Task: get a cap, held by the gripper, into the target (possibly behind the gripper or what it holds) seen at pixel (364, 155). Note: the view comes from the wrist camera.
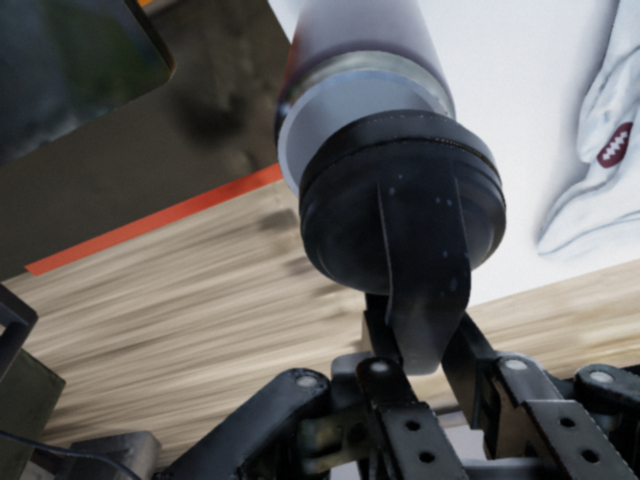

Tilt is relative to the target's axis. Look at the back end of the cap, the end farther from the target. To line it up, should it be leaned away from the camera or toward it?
Toward it
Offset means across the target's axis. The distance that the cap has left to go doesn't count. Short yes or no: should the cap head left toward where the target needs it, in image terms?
Yes
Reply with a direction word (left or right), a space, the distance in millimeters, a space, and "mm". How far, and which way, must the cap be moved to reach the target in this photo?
left 11.5 mm
